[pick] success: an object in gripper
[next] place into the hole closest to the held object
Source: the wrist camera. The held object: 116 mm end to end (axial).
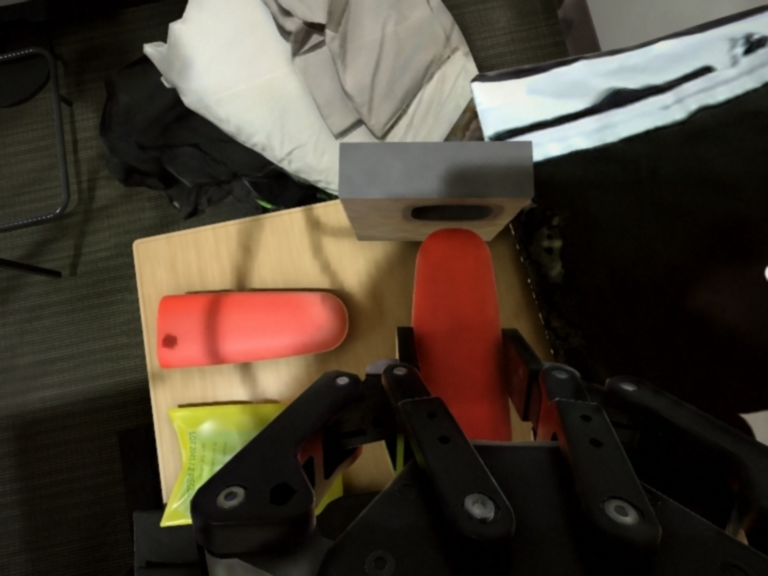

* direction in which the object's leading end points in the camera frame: [0.01, -0.97, 0.25]
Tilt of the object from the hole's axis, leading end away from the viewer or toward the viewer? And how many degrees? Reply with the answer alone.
away, 7°
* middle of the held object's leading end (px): (451, 231)
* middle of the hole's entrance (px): (451, 213)
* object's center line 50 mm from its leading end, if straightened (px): (453, 337)
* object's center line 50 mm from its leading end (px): (455, 336)
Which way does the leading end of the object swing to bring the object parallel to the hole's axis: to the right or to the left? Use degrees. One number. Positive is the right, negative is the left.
1
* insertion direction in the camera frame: [0.01, -0.99, 0.12]
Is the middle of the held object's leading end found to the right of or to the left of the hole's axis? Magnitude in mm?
right, 0.1 mm
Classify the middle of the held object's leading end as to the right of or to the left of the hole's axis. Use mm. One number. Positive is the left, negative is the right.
-0.1
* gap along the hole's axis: 8.7 mm
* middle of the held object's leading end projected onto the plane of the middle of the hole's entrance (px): (451, 214)
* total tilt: 7°
